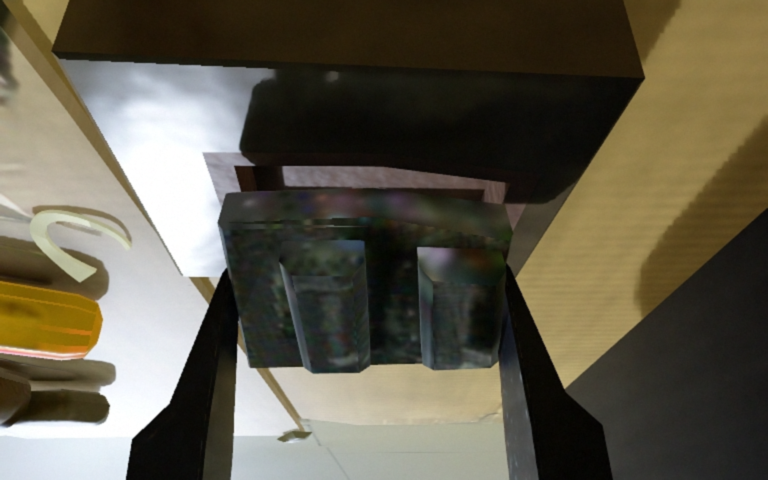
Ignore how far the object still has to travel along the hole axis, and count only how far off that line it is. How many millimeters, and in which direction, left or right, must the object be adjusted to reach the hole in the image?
0.7 mm, right
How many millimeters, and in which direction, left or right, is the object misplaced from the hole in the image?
0.7 mm, left
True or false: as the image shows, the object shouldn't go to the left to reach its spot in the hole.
True
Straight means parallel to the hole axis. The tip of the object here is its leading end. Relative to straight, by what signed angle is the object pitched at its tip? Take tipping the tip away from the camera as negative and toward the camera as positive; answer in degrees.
-21°
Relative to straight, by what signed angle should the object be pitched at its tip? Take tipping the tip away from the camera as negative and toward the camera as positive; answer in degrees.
+21°
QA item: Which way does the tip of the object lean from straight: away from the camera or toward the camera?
The tip leans 21° away from the camera.
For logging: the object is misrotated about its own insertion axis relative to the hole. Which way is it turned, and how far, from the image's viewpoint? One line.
counterclockwise 2 degrees
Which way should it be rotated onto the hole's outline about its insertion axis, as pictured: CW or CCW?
CW
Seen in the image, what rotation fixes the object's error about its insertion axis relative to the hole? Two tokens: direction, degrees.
clockwise 2
